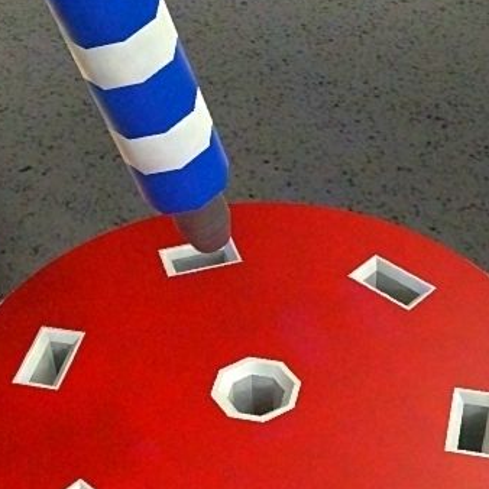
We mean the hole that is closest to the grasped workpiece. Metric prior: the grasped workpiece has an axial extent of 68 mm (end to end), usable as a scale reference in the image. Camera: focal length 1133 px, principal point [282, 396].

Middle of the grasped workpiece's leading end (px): [212, 240]
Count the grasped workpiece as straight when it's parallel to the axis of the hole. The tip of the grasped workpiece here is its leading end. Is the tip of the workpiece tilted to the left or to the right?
The tip is tilted to the right.
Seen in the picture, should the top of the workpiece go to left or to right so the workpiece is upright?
right
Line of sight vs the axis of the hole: 44°
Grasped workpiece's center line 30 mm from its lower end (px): [139, 75]
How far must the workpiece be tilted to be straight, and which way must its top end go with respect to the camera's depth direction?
4 degrees, top end away from the camera
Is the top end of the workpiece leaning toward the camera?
Yes
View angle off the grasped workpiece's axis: 49°
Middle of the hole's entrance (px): [255, 388]
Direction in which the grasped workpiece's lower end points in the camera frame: [0.27, 0.59, 0.76]
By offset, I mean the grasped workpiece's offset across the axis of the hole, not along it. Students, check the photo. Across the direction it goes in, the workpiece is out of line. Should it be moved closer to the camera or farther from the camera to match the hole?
Closer
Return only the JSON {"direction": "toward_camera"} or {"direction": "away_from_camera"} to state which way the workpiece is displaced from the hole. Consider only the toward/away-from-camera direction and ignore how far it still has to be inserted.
{"direction": "away_from_camera"}
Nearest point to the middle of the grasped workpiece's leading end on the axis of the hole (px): [251, 249]
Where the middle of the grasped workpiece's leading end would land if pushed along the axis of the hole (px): [221, 379]
